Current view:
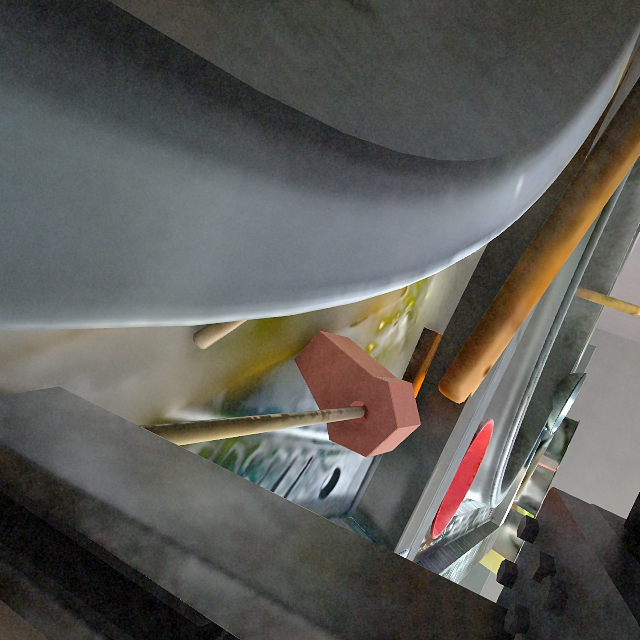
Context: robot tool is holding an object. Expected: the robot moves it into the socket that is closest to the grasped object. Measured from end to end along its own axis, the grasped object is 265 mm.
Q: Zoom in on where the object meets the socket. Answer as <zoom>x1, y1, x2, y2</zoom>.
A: <zoom>310, 350, 410, 450</zoom>
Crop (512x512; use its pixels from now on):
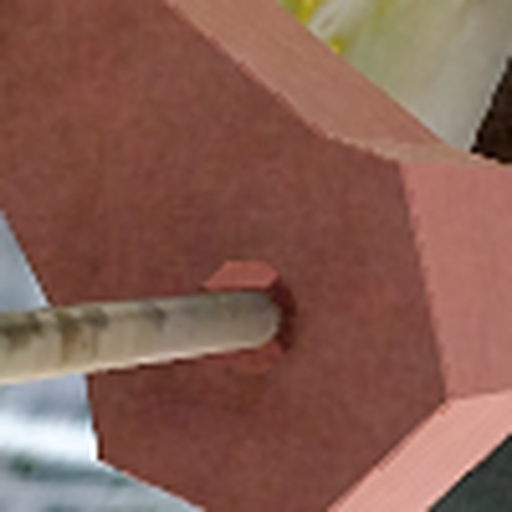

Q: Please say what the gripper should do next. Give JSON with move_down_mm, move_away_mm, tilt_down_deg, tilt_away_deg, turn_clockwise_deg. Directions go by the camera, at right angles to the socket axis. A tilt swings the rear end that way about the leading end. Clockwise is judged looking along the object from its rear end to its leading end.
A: {"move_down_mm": -0.1, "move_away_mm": 1.6, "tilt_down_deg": -1, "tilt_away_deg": -1, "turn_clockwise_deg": 0}
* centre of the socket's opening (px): [245, 316]
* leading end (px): [259, 317]
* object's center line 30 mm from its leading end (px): [81, 338]
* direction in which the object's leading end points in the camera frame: [0.52, 0.12, 0.85]
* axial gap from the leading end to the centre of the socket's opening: 0.5 mm
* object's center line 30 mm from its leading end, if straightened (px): [87, 330]
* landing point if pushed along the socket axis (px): [261, 316]
